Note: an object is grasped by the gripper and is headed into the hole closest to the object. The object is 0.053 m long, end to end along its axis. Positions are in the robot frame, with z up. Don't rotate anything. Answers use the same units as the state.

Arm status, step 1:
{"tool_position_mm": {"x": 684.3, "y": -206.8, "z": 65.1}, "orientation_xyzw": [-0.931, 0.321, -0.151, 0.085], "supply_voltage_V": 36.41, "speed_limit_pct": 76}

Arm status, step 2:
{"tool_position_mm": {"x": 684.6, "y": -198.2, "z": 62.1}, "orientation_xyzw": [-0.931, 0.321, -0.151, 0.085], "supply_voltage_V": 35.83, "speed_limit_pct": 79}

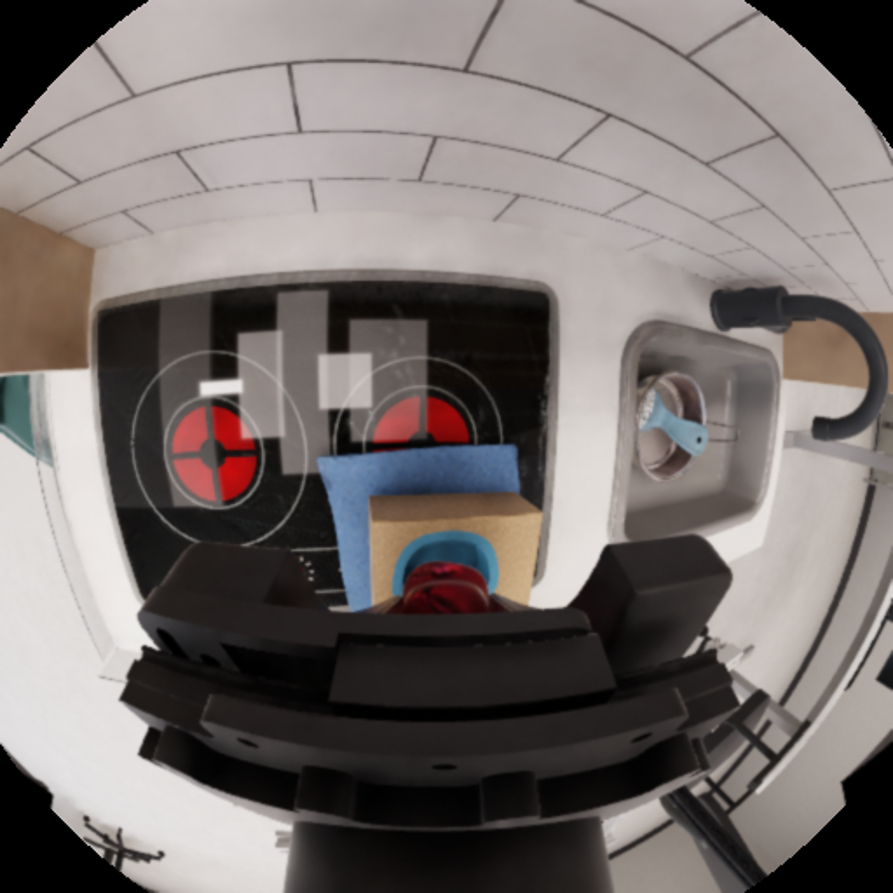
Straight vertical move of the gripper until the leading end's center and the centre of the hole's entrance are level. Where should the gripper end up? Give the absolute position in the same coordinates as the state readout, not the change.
{"x": 684.6, "y": -198.2, "z": 56.5}
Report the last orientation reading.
[-0.931, 0.321, -0.151, 0.085]
